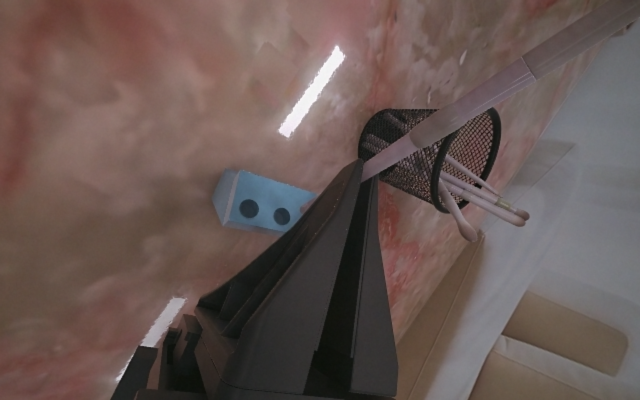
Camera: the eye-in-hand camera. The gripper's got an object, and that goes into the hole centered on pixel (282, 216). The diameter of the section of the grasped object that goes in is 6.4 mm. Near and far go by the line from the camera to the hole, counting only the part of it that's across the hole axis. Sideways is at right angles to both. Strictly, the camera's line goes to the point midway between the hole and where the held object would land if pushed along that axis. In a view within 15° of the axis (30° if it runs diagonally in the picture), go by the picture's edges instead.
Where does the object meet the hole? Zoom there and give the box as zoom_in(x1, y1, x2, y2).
zoom_in(250, 170, 350, 270)
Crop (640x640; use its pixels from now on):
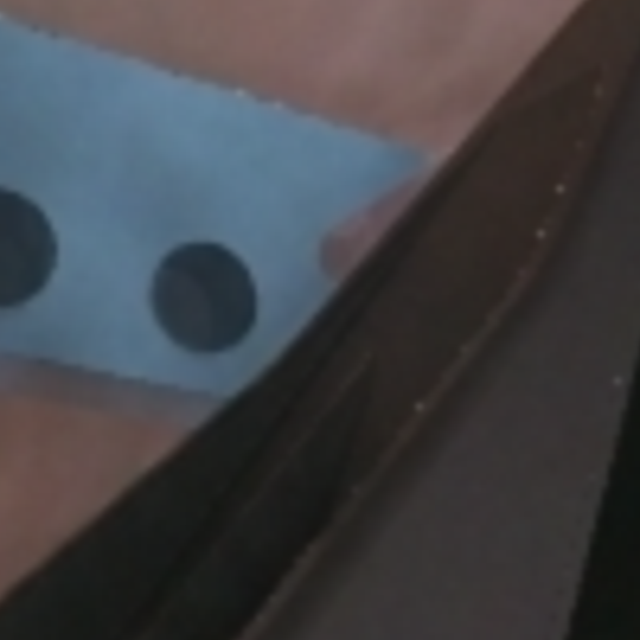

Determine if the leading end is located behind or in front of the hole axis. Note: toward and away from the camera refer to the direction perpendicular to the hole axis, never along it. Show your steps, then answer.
Leading end at (334, 265), hole at (204, 297)
Gap along the axis ≈ 12.9 mm
Pushed straight in, it lands at (275, 292)
Its miss has a component of 65.8 px away from the viewer
Scale that way ≈ 8.89 px/mm
Offset = 65.8 / 8.89 = 7.4 mm
Answer: Behind

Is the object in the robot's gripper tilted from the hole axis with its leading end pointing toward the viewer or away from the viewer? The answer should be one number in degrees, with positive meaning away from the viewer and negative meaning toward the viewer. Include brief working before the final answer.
Leading end at (334, 265)
10 mm back along its center line: (390, 230)
If it were straight, that would be at (387, 241)
The difference has a component of 7.7 px away from the viewer
At about 9.26 px/mm, that's 7.7 / 9.26 = 0.8 mm
Its rear end leans asin(0.8 / 10) = 5° that way, so its leading end points toward the viewer
Answer: -5

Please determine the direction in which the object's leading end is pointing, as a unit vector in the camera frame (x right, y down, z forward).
[-0.56, 0.35, 0.75]

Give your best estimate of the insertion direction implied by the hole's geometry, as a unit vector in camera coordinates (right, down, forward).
[-0.54, 0.26, 0.80]
